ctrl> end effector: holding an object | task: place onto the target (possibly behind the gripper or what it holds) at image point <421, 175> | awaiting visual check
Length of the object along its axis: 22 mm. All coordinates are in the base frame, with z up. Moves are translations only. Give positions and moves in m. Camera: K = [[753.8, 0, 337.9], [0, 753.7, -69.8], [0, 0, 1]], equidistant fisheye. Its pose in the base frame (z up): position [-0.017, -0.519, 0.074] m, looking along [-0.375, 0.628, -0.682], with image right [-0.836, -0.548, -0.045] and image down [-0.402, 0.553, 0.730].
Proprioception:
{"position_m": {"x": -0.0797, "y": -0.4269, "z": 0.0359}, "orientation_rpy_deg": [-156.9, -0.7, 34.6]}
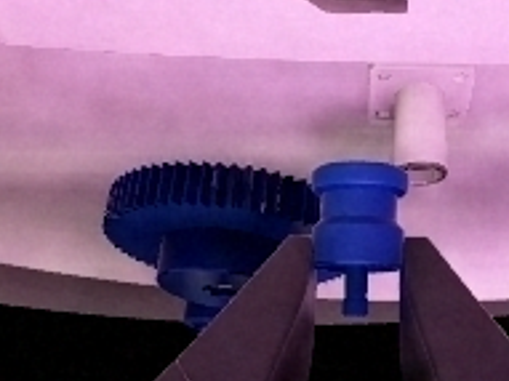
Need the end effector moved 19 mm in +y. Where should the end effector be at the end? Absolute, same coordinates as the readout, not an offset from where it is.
{"x": -0.0797, "y": -0.4079, "z": 0.0359}

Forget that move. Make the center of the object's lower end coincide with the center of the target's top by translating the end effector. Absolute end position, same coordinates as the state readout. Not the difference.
{"x": -0.0909, "y": -0.4277, "z": 0.0338}
